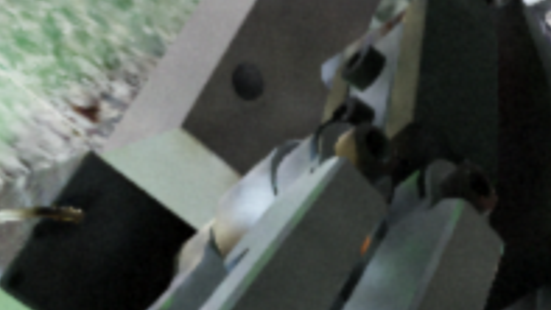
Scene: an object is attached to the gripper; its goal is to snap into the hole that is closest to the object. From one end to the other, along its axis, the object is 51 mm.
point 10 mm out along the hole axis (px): [277, 70]

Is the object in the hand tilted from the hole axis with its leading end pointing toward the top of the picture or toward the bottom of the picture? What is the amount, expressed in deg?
Can't tell exactly from this view: probably between 2° down and 33° down. I'd look again from closer, or from another side.
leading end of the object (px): [333, 76]
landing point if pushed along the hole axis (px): [293, 90]

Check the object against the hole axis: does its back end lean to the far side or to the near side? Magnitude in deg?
Hard to tell from this view: probably between 23° to the near side and 8° to the far side. I'd look again from closer, or from another side.
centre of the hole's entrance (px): [248, 80]

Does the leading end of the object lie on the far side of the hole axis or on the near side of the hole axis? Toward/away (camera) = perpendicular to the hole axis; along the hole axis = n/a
far side
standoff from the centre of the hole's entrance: 13.4 mm
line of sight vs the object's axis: 42°
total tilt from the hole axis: 10°
